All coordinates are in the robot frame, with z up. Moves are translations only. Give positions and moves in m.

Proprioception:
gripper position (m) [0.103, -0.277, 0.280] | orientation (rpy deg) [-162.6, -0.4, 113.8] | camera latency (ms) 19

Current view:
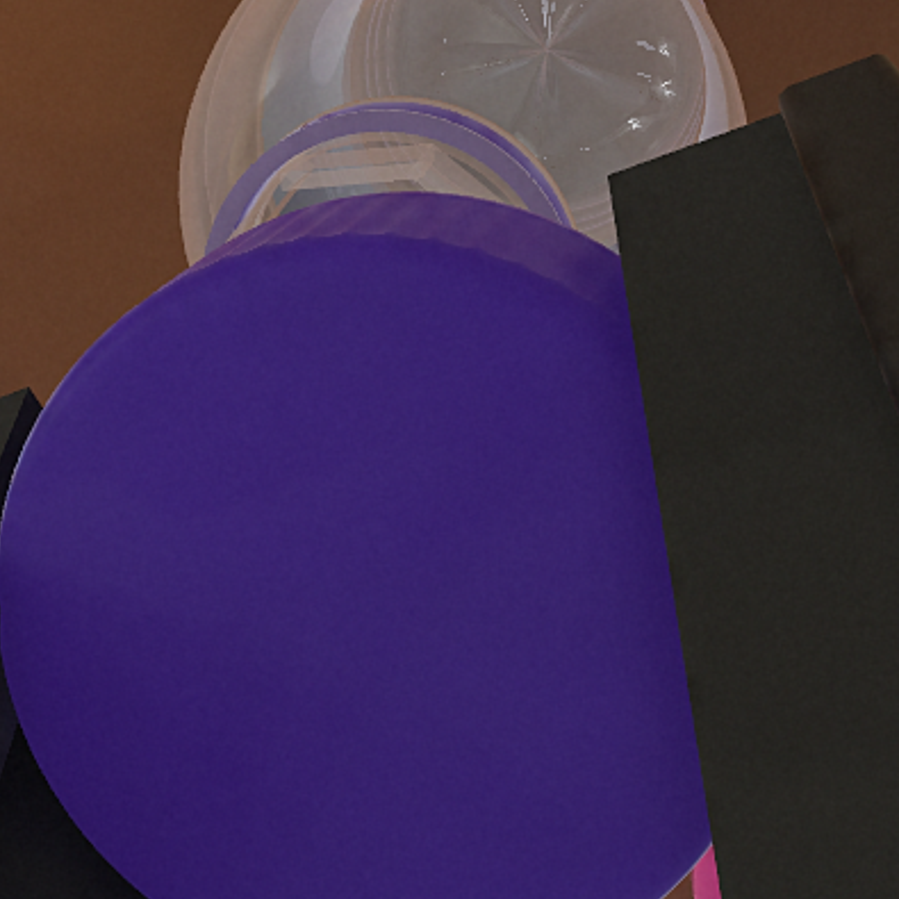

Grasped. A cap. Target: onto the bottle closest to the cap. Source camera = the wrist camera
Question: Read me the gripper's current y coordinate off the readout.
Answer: -0.277

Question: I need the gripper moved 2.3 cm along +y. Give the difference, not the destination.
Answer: [0.000, 0.023, 0.000]

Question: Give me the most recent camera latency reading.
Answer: 19 ms
